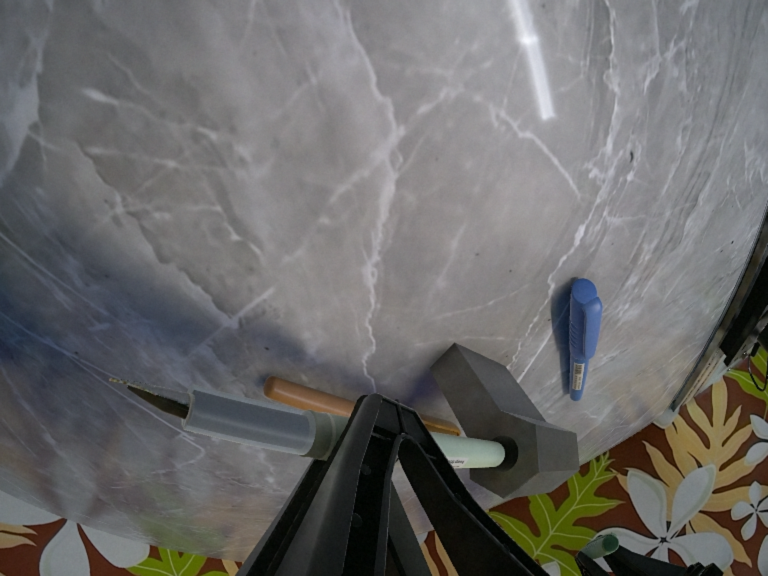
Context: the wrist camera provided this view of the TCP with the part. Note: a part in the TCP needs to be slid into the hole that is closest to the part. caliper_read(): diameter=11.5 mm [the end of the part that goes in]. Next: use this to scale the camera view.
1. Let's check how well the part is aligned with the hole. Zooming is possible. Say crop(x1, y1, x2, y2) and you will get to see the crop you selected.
crop(420, 380, 540, 500)
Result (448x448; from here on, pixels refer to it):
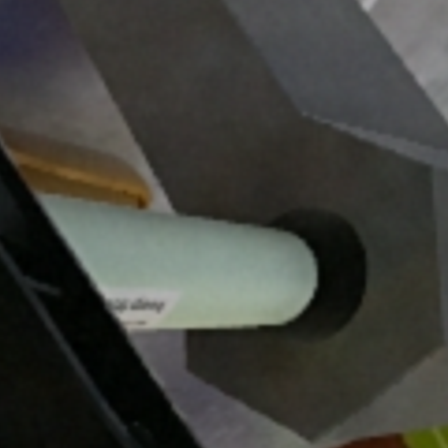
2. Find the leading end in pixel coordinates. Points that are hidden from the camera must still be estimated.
[284, 277]
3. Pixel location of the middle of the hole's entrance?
[304, 275]
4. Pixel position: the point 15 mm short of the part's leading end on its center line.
[197, 273]
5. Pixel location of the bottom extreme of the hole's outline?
[296, 344]
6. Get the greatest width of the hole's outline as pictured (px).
139
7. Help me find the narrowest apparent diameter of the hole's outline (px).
121
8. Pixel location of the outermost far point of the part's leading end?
[246, 274]
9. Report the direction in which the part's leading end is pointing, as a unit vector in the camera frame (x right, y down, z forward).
[0.75, 0.35, 0.56]
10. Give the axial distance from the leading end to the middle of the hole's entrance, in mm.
0.5
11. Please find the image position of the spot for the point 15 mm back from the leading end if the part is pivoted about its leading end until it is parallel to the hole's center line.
[204, 270]
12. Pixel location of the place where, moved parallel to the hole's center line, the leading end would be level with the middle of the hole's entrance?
[286, 277]
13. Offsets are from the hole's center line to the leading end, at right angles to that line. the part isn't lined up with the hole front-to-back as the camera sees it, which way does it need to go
forward, toward the camera
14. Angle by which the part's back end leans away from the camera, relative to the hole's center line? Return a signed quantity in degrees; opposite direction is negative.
3
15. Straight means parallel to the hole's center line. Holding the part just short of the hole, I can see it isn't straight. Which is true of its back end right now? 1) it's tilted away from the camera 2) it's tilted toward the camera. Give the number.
1
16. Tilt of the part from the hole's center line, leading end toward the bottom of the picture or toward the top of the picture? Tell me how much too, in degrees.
1° up
